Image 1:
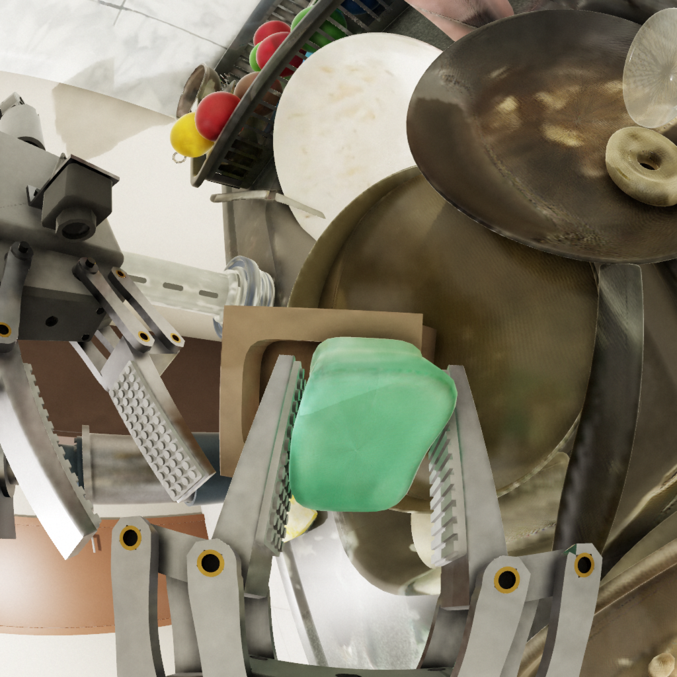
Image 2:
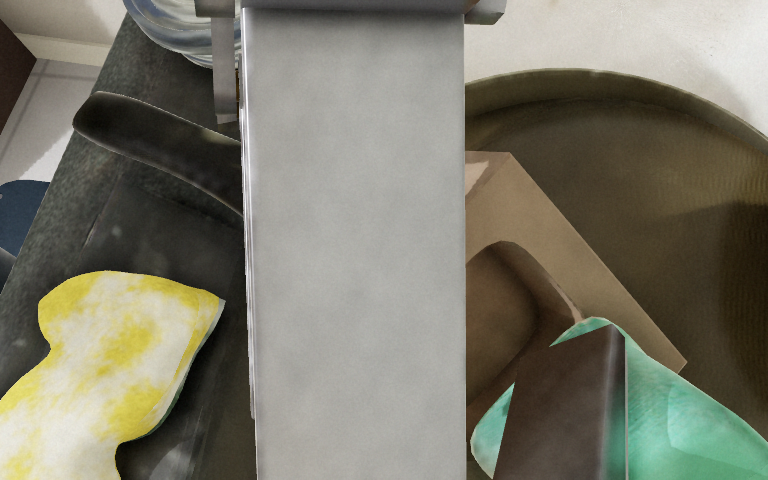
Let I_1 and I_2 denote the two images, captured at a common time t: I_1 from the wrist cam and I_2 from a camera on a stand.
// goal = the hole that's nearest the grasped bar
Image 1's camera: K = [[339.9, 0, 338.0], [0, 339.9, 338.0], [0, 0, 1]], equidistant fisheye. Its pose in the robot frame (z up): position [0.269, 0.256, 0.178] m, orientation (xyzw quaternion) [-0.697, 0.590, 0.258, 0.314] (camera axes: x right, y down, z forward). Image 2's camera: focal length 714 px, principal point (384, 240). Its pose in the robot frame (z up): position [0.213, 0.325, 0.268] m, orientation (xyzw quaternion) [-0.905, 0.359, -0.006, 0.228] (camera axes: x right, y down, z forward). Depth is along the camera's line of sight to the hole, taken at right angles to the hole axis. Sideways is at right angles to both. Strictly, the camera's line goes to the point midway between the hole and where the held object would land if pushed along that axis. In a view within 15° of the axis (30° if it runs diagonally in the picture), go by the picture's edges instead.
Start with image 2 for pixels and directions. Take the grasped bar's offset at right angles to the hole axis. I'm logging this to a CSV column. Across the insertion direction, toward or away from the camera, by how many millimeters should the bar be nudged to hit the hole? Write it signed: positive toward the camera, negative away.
27
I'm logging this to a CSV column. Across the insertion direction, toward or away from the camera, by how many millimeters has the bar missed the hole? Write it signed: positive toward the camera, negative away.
-27
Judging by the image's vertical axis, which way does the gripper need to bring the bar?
Up
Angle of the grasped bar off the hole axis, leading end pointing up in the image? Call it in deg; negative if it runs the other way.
6.6
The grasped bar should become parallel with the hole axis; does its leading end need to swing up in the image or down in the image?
Down
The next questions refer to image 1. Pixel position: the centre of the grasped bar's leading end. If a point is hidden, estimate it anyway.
(364, 402)
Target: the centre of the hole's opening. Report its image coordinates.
(292, 402)
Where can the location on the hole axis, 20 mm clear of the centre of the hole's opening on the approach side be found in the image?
(279, 412)
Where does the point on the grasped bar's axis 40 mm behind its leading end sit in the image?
(366, 445)
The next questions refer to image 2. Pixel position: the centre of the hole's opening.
(490, 355)
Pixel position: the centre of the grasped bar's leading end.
(573, 420)
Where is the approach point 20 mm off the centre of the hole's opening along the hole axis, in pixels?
(535, 382)
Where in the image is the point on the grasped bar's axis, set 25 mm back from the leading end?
(635, 475)
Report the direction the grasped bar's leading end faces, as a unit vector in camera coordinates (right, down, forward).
[-0.27, -0.23, 0.94]
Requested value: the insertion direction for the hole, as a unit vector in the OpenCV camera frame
[-0.34, -0.13, 0.93]
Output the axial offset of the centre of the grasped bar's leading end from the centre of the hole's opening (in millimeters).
4 mm
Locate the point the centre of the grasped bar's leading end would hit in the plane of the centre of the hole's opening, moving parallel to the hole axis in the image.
(564, 415)
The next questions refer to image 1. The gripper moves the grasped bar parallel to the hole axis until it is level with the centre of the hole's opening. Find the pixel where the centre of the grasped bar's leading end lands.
(364, 400)
